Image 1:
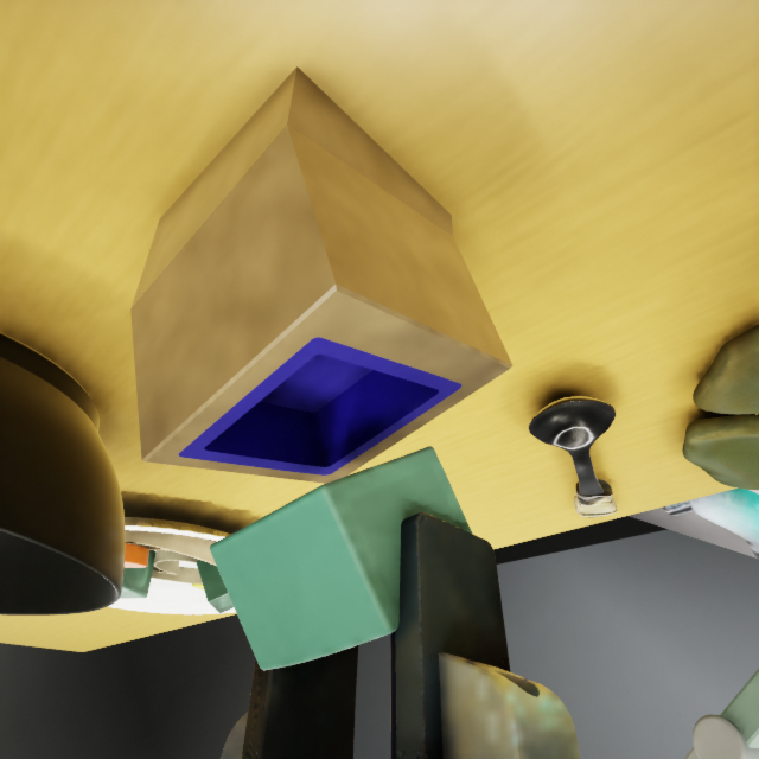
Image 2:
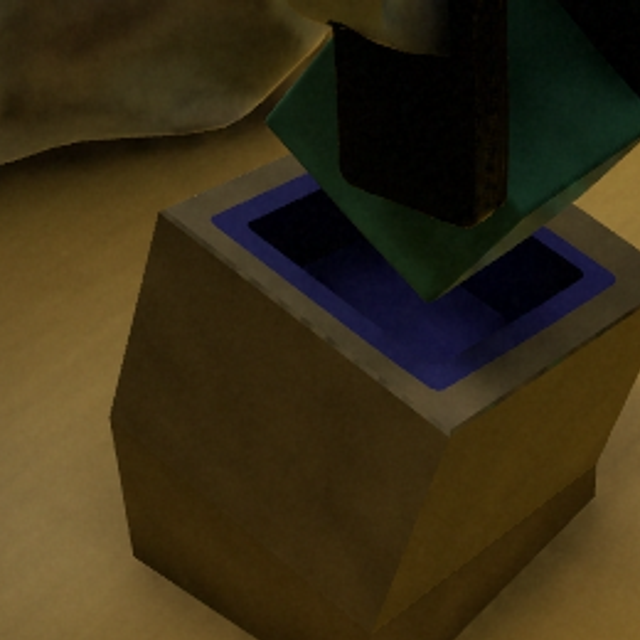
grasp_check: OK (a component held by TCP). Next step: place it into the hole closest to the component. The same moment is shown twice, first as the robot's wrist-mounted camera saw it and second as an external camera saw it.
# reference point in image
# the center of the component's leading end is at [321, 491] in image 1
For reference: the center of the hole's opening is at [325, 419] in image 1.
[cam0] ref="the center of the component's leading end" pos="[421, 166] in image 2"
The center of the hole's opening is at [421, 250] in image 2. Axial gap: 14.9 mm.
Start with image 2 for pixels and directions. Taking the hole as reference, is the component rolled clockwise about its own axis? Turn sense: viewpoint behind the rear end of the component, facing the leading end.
No
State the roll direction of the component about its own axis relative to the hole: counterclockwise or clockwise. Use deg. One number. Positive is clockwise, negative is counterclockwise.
-3
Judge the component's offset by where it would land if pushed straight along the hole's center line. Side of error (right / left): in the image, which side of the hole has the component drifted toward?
Left
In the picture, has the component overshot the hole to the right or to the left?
It has overshot to the left.
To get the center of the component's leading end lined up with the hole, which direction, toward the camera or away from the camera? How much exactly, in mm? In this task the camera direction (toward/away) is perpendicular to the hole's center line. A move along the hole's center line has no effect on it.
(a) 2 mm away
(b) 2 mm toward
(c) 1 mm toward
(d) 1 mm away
a
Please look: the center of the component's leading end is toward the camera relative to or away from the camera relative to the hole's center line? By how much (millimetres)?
Toward, 2 mm
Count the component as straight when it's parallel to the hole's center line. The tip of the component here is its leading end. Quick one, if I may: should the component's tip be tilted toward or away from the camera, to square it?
Toward
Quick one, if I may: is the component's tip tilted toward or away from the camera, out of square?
Away
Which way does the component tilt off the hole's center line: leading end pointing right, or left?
Left
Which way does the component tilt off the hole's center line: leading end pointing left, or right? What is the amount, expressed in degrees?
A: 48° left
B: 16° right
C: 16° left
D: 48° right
C
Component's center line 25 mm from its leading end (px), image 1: [374, 611]
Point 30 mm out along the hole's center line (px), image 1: [360, 558]
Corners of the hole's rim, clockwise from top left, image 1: [201, 449], [320, 350], [441, 391], [328, 468]
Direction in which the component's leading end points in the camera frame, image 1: [-0.43, -0.89, 0.17]
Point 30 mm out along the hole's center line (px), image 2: [481, 79]
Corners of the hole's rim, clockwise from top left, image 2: [243, 224], [408, 146], [588, 275], [435, 370]
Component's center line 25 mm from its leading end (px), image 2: [512, 64]
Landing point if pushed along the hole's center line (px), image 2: [393, 249]
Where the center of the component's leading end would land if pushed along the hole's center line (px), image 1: [305, 425]
